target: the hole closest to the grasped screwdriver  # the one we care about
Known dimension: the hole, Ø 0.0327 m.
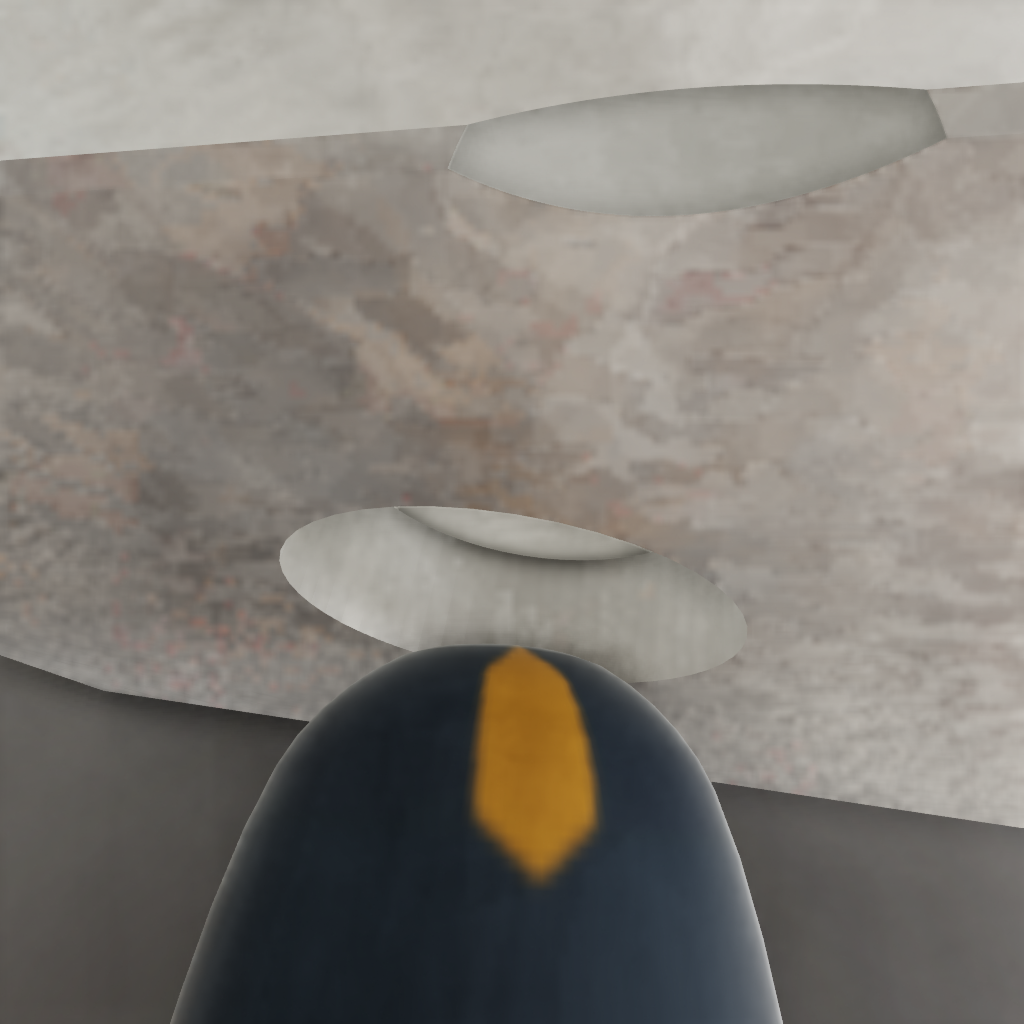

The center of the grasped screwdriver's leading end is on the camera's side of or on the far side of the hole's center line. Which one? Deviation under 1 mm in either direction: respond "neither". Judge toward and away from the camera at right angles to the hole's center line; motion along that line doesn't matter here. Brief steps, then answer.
Leading end at (503, 658), hole at (507, 619)
Gap along the axis ≈ 2.9 mm
Pushed straight in, it lands at (509, 619)
Its miss has a component of 0.1 px towards the camera
Scale that way ≈ 4.37 px/mm
Offset = 0.1 / 4.37 = 0.0 mm
Answer: neither
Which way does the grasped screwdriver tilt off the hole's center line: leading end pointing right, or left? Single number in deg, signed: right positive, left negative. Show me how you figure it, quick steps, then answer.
Leading end at (503, 658)
10 mm back along its center line: (493, 815)
If it were straight, that would be at (476, 813)
The difference has a component of 17.2 px right
At about 15.76 px/mm, that's 17.2 / 15.76 = 1.1 mm
Its tail end leans asin(1.1 / 10) = 6° that way, so its leading end points left
Answer: -6
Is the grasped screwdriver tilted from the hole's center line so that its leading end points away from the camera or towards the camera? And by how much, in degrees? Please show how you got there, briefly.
Leading end at (503, 658)
10 mm back along its center line: (493, 815)
If it were straight, that would be at (476, 813)
The difference has a component of 0.3 px away from the camera
At about 0.71 px/mm, that's 0.3 / 0.71 = 0.4 mm
Its tail end leans asin(0.4 / 10) = 2° that way, so its leading end points towards the camera
Answer: Towards, 2°
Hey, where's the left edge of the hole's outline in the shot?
(287, 580)
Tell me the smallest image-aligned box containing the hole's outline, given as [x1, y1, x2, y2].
[280, 506, 747, 683]
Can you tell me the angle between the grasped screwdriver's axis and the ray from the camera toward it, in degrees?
78°
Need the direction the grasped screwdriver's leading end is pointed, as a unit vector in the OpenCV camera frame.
[0.05, -0.90, 0.43]
